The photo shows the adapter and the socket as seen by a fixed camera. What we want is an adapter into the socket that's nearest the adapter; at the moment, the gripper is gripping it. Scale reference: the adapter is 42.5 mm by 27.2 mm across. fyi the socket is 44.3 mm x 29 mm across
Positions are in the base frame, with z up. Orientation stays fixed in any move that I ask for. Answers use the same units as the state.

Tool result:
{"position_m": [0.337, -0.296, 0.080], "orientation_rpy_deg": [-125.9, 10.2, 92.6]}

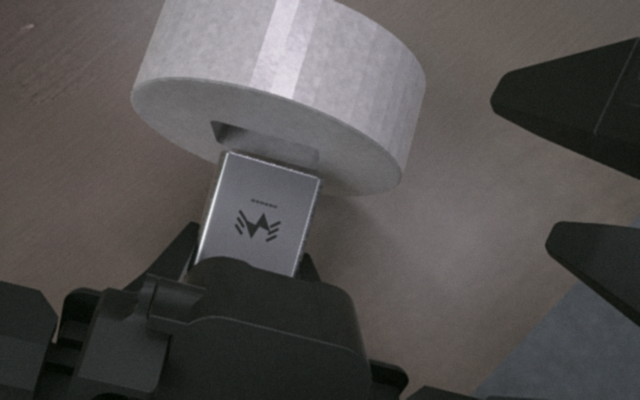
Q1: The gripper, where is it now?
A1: [0.337, -0.296, 0.080]
